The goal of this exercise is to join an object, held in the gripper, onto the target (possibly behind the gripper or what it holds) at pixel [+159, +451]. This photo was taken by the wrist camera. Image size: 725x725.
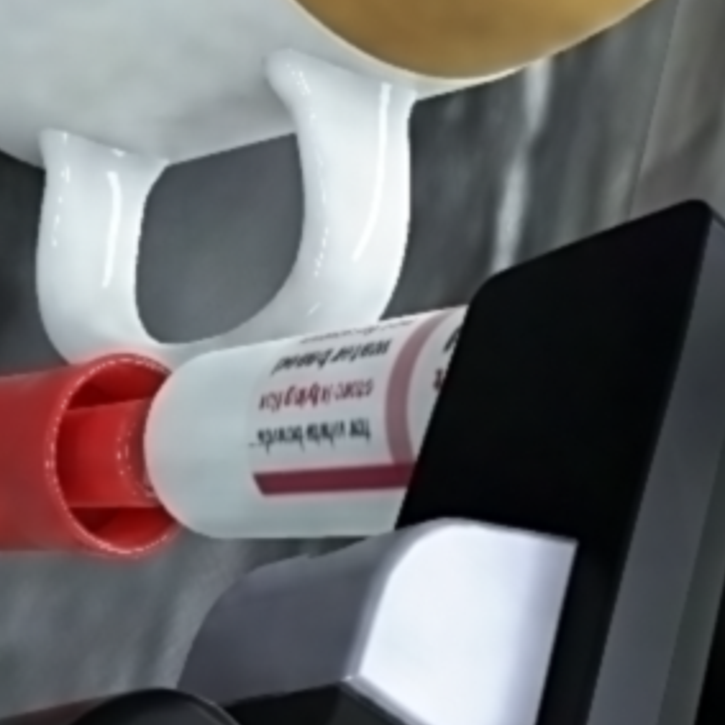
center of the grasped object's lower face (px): (221, 443)
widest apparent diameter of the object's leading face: 187 px
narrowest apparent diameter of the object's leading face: 158 px
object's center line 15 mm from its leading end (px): (306, 435)
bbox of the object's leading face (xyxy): [140, 351, 299, 538]
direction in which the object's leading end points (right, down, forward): [-0.54, 0.25, 0.80]
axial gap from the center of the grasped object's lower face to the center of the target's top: 2.0 mm
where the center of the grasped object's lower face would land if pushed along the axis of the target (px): (208, 445)
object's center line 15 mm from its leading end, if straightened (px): (328, 435)
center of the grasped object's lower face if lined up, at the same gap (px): (172, 450)

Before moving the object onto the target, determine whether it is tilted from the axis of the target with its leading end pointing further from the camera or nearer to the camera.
further

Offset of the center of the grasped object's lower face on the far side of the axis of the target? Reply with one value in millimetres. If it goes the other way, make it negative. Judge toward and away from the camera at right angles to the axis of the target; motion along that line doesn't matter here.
5.8

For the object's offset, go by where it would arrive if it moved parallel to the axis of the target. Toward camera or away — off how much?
5.8 mm away from the camera.
